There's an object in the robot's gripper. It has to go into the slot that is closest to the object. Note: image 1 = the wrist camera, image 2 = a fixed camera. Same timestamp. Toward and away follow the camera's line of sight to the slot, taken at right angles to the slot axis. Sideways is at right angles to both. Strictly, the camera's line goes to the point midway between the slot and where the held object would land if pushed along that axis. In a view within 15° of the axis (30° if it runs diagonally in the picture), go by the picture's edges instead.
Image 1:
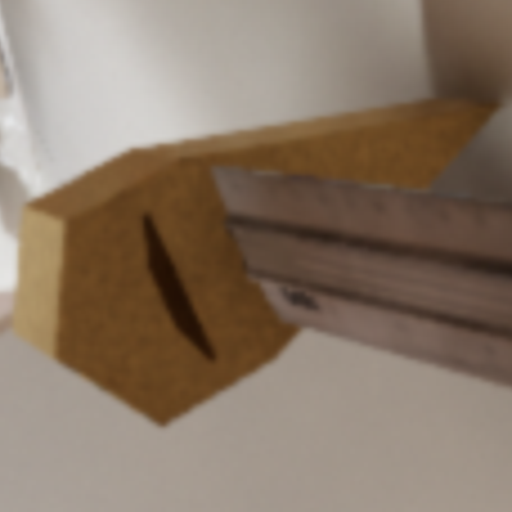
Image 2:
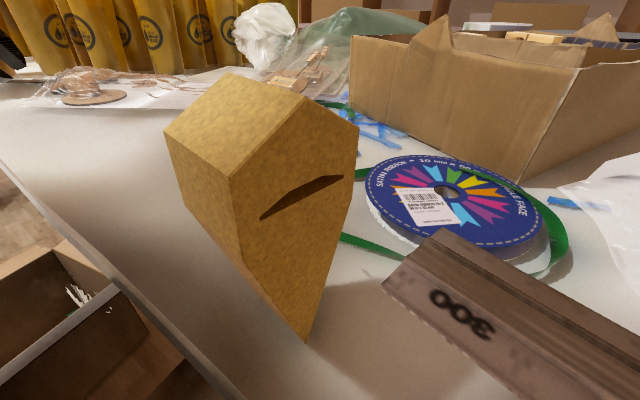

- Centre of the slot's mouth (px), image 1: (172, 292)
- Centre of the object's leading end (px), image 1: (242, 246)
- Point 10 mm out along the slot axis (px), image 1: (188, 298)
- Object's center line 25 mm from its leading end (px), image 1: (300, 258)
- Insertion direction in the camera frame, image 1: [-0.39, 0.06, 0.92]
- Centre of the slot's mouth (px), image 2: (306, 190)
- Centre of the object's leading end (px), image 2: (415, 250)
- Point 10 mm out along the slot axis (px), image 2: (331, 204)
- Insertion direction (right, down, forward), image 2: [-0.71, -0.42, 0.57]
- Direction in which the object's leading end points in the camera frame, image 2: [-0.70, -0.47, 0.55]
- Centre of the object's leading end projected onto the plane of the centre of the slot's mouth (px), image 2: (328, 200)
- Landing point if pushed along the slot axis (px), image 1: (187, 230)
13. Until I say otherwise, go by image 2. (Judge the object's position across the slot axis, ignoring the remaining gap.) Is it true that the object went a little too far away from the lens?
Yes
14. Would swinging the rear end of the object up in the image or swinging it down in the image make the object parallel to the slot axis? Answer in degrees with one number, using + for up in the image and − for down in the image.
2.7
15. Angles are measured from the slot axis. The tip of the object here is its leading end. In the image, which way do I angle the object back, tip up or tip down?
Tip down
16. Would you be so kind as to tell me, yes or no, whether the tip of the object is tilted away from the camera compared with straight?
No
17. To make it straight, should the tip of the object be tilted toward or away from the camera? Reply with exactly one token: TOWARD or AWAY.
AWAY
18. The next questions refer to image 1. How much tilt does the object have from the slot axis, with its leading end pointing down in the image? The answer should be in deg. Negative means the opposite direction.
1.8
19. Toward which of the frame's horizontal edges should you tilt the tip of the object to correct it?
Toward the top edge
